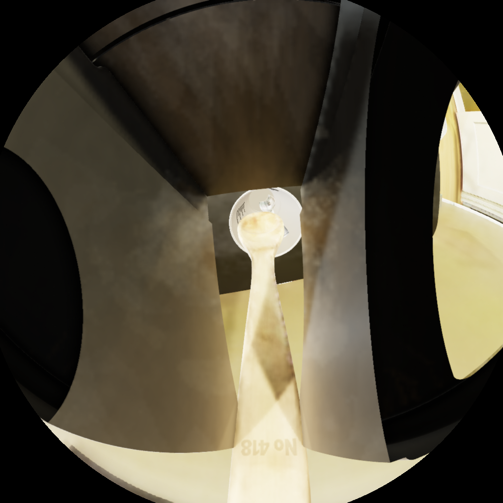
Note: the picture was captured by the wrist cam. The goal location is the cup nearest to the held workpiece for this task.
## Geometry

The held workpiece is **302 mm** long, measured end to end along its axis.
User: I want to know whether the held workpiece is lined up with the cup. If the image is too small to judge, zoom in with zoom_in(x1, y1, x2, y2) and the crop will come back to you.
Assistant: zoom_in(190, 120, 350, 280)
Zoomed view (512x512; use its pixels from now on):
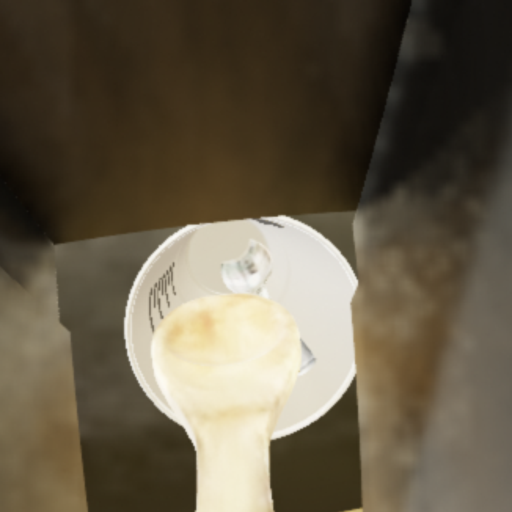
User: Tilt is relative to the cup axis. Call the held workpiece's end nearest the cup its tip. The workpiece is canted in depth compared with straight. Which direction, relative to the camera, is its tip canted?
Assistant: Toward the camera
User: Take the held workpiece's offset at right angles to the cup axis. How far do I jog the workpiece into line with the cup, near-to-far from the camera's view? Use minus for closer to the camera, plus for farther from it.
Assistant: +17 mm
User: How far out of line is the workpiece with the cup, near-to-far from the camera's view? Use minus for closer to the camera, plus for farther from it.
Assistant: -17 mm
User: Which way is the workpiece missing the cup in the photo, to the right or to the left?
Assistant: It's missing it to the left.
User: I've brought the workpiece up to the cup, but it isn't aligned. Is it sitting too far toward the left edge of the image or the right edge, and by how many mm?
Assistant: The left edge, 7 mm
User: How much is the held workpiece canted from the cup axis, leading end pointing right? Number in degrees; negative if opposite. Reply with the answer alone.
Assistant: 1
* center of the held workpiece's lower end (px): (221, 301)
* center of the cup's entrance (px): (247, 334)
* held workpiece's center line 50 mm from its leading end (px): (224, 348)
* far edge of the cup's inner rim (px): (267, 437)
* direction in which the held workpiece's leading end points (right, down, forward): [0.02, -0.46, 0.89]
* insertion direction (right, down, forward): [0.01, -0.43, 0.90]
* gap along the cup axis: 9 mm
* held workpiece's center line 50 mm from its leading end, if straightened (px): (227, 343)
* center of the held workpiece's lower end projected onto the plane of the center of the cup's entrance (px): (220, 296)
